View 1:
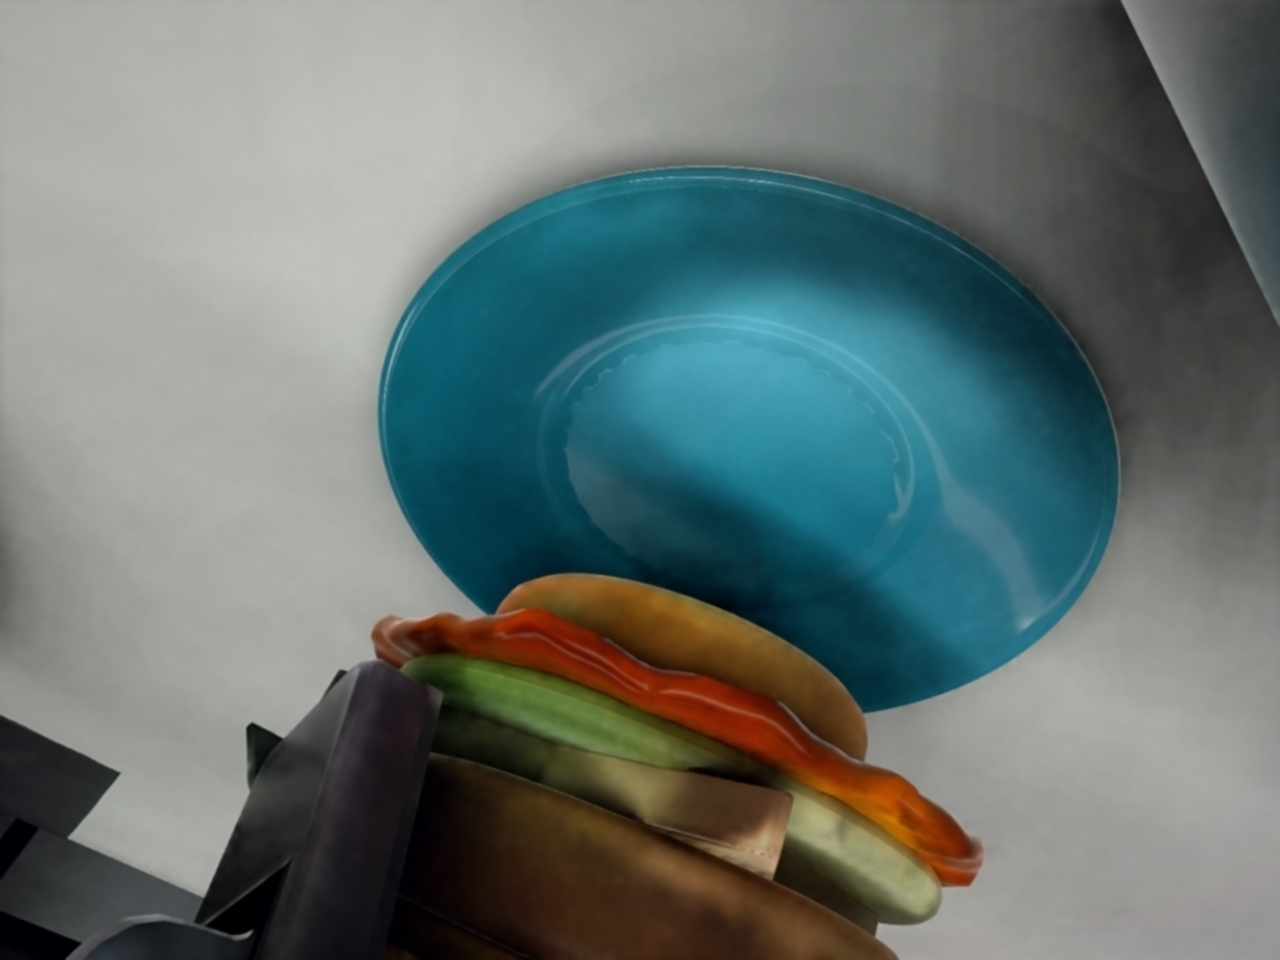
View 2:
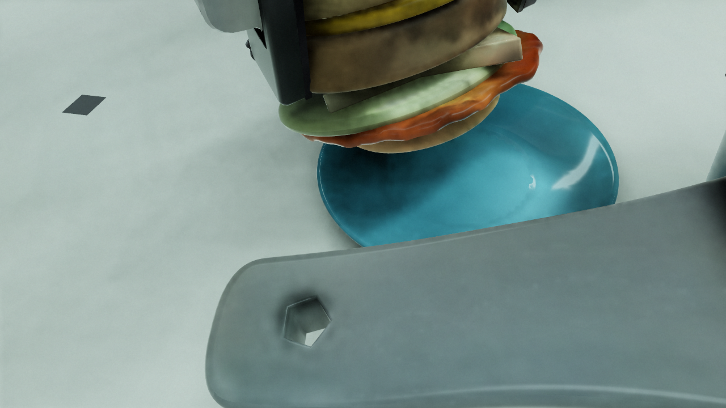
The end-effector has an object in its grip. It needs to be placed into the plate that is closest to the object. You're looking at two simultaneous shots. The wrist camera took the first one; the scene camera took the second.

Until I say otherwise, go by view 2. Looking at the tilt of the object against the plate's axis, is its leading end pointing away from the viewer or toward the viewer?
Toward

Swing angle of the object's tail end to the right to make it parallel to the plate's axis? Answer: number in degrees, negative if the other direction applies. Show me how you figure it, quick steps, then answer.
Leading end at (421, 115)
30 mm back along its center line: (398, 25)
If it were straight, that would be at (421, 29)
The difference has a component of 23.5 px to the left
At about 3.44 px/mm, that's 23.5 / 3.44 = 6.8 mm
Its tail end leans asin(6.8 / 30) = 13° that way, so its leading end points to the right
So: +13

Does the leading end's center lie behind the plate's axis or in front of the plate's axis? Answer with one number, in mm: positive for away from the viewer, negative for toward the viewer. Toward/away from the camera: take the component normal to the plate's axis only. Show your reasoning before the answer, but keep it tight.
View 2: leading end at (421, 115), plate at (458, 155)
View 1: leading end at (683, 660), plate at (717, 524)
Let g be the gap along the axis, d the offset away from view 2's camera, and s the offset to the right in view 2
s ≈ -12.8 mm
In view 2 it looks 12.8 mm out along the axis: 0.75 g + 0.66 d + 0.03 s = 12.8
In view 1 it looks -0.7 mm across the axis (right is positive): -0.97 d - 0.23 s = -0.7
Solving: g = 14.3 mm, d = 3.8 mm
So: +3.8
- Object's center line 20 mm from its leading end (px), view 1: (633, 803)
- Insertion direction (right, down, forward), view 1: [0.22, -0.67, 0.71]
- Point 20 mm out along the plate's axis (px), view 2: (461, 107)
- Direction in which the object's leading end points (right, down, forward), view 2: [0.29, 0.79, 0.54]
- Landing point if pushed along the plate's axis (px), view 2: (421, 148)
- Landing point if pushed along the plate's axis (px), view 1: (700, 582)

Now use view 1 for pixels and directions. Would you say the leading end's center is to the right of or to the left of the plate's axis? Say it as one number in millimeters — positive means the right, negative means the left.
-0.7

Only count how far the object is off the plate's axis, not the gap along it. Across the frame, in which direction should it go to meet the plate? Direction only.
right
